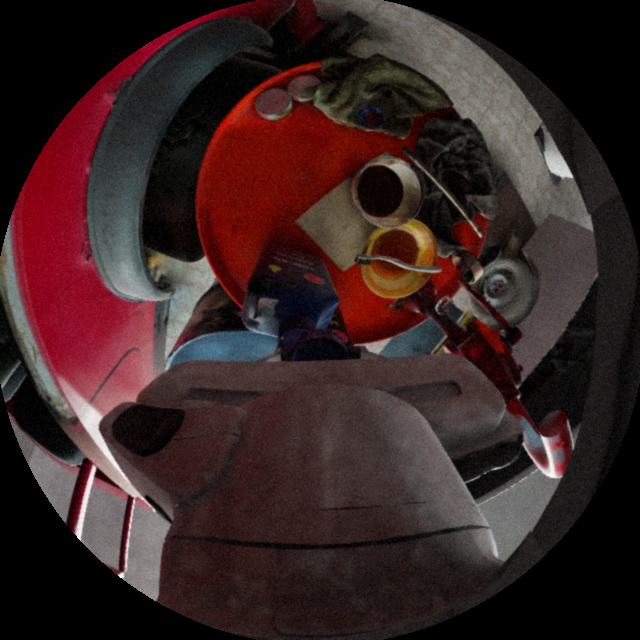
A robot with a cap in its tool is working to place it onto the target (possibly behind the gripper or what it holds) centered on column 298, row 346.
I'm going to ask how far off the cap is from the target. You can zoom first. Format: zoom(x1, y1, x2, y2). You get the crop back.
zoom(230, 250, 380, 400)
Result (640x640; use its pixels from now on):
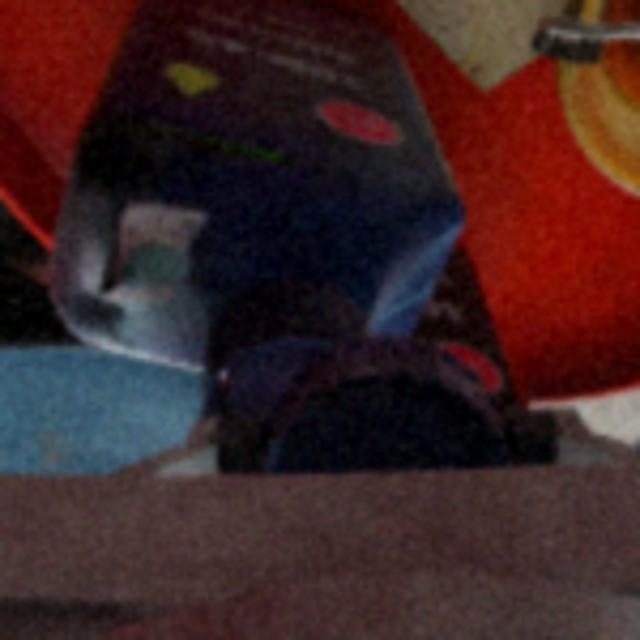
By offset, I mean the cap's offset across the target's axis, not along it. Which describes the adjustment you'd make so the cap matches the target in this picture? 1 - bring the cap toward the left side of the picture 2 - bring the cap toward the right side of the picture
1
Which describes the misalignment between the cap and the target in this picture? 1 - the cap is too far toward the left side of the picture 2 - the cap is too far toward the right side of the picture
2
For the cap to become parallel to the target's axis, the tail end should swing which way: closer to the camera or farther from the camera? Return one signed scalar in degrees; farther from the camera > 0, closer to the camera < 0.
25
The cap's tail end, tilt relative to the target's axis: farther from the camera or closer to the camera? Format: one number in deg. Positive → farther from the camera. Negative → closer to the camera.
-25
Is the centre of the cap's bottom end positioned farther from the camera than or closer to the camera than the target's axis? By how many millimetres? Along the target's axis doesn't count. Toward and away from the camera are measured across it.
5.8 mm closer
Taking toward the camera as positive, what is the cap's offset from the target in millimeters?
5.8 mm
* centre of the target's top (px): (293,413)
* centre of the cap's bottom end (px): (387,450)
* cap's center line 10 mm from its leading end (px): (387,466)
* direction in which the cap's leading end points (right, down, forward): [-0.01, -0.16, 0.99]
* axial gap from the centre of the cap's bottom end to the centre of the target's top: 21.8 mm
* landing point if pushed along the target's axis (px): (375,383)
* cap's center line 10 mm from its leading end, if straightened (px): (393,484)
